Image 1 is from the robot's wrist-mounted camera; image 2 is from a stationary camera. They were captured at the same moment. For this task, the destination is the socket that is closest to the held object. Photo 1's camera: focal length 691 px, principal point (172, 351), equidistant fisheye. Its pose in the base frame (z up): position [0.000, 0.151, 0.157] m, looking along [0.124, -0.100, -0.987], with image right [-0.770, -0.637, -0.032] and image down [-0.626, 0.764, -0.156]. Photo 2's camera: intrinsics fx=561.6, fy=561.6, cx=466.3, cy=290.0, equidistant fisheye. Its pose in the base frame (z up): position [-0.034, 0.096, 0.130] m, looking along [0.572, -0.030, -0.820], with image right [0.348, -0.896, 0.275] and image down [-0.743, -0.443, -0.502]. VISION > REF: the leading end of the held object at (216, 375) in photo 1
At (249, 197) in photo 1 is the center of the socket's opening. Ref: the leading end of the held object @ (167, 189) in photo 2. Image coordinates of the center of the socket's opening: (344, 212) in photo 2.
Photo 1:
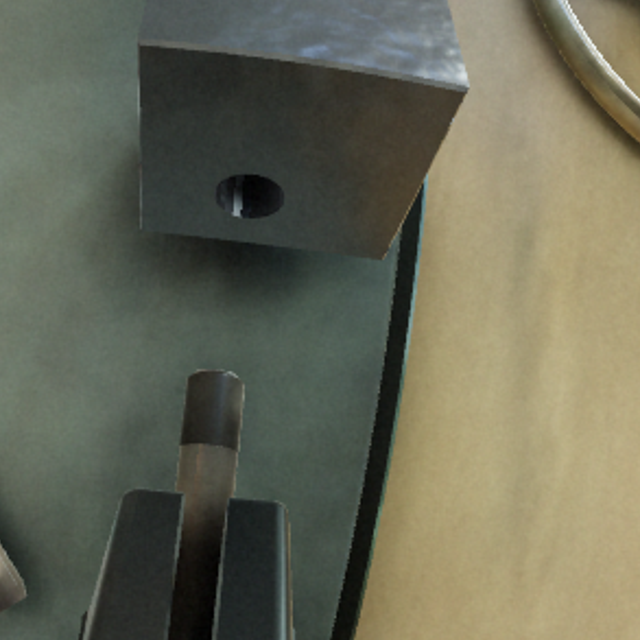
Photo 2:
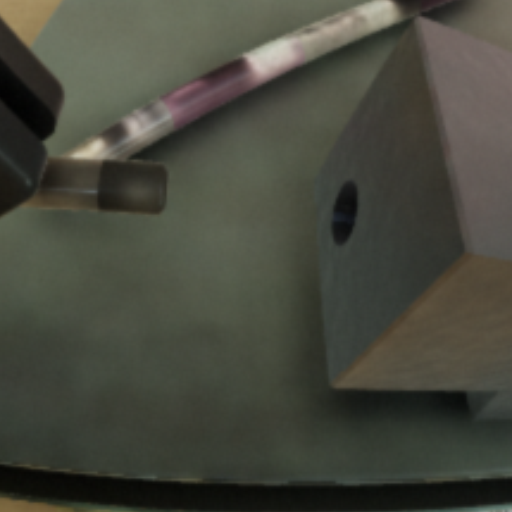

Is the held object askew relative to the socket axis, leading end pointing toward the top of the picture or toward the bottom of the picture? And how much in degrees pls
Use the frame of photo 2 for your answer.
up, 5°
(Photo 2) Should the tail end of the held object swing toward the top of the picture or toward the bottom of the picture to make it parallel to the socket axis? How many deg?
up, 5°
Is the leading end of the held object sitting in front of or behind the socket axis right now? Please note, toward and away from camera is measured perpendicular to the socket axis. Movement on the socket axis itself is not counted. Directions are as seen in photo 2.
behind
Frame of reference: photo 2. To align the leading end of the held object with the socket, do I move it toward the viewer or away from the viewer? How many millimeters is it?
toward, 4.9 mm
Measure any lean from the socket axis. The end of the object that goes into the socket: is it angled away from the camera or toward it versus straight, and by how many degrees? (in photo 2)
Toward the camera, 5°
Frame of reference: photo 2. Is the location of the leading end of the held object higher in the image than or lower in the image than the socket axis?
lower
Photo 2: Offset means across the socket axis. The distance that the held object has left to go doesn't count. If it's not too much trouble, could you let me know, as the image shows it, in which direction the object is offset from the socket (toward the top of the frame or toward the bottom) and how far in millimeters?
Toward the bottom of the frame, 0.9 mm
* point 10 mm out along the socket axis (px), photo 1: (245, 252)
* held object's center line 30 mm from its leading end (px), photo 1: (193, 600)
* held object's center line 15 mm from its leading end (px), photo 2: (73, 183)
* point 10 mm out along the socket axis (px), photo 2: (283, 202)
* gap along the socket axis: 27.5 mm
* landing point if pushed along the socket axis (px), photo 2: (333, 216)
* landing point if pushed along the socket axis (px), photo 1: (230, 212)
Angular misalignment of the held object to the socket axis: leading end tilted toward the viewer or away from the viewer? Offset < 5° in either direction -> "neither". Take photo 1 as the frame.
toward
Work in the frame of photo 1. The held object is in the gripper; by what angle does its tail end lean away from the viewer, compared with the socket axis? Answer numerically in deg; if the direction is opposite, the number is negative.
7
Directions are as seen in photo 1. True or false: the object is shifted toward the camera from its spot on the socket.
False
